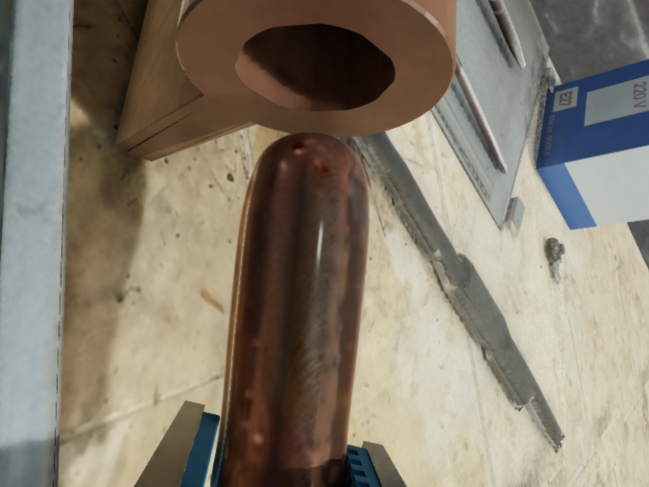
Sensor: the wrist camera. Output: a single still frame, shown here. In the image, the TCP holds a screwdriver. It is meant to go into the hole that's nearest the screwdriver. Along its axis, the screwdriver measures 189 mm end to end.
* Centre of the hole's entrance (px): (314, 73)
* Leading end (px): (312, 141)
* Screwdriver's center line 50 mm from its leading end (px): (286, 395)
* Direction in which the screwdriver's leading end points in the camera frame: [0.09, -0.94, 0.32]
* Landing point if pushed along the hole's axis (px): (315, 115)
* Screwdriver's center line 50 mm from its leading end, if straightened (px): (286, 395)
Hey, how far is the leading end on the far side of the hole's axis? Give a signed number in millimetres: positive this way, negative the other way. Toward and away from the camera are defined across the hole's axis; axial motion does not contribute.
15.5
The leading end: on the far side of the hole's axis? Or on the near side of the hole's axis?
Far side
